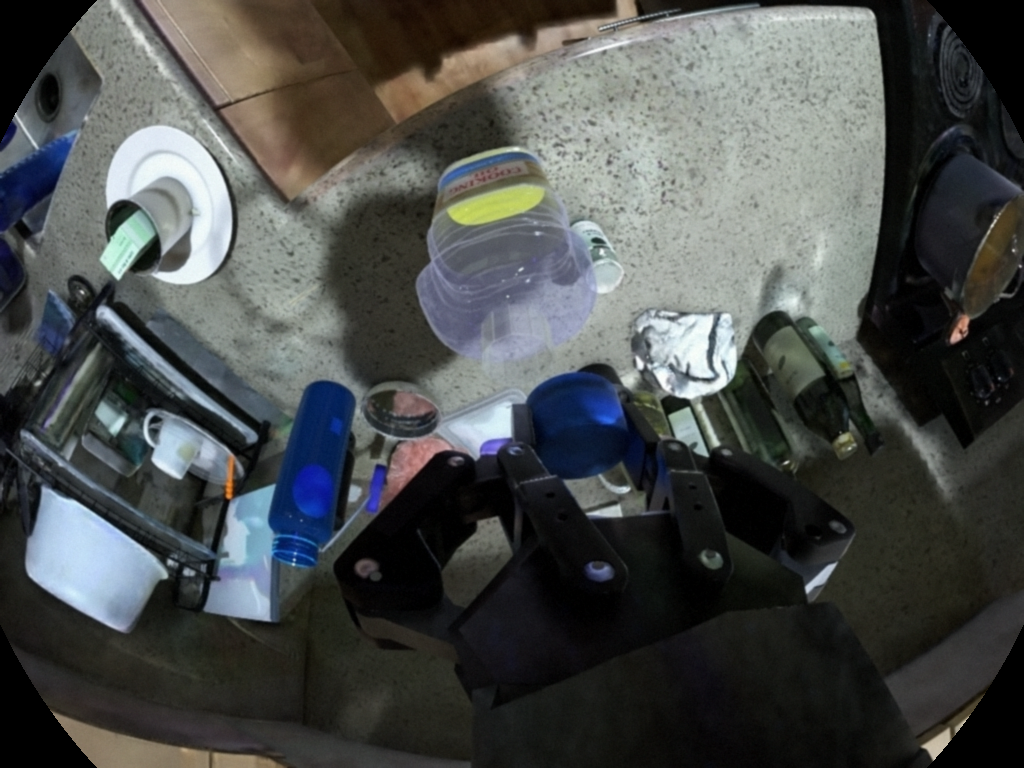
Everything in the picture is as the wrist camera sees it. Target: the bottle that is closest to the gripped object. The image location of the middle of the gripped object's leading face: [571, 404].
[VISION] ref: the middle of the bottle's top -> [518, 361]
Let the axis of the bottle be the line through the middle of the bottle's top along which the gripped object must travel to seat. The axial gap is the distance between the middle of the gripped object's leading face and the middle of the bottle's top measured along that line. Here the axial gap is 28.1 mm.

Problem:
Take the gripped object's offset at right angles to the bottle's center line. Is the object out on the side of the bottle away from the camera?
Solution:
Yes
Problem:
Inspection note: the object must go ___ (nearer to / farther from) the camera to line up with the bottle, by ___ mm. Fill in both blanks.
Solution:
Nearer to, 3.9 mm
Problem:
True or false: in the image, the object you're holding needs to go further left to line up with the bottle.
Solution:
True
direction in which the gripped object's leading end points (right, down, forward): [-0.05, -0.73, 0.68]
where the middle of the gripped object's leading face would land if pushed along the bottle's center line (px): [561, 359]
